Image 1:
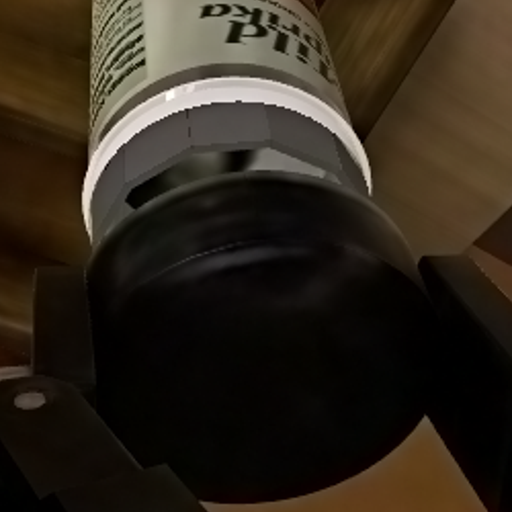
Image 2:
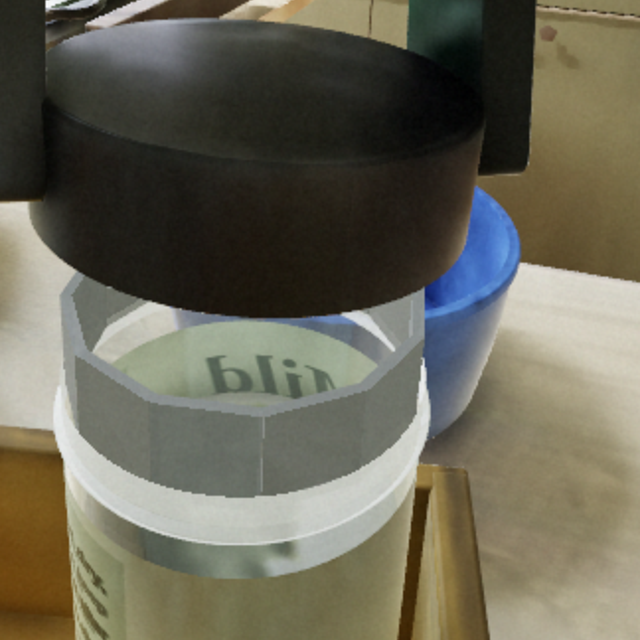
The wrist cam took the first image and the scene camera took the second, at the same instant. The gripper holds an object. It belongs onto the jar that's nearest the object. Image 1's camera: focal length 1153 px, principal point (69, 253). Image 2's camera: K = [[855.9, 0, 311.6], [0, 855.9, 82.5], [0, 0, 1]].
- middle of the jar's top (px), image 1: (233, 260)
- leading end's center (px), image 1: (243, 312)
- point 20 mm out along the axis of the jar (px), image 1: (246, 346)
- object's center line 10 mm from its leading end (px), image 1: (254, 357)
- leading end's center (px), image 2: (252, 197)
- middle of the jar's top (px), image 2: (247, 288)
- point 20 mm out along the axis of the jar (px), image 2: (251, 142)
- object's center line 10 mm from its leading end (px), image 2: (259, 120)
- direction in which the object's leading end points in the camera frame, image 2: [-0.10, 0.94, 0.31]
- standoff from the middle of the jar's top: 12.6 mm
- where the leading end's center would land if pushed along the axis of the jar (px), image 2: (250, 287)
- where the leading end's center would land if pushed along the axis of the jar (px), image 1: (236, 259)

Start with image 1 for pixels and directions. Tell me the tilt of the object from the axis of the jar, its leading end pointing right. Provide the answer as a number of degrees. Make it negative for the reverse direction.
-3

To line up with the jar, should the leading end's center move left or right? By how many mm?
0.4 mm left

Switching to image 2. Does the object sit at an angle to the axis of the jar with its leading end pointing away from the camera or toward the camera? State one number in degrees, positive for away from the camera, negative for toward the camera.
-2

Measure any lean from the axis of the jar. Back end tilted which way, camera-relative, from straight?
Away from the camera.
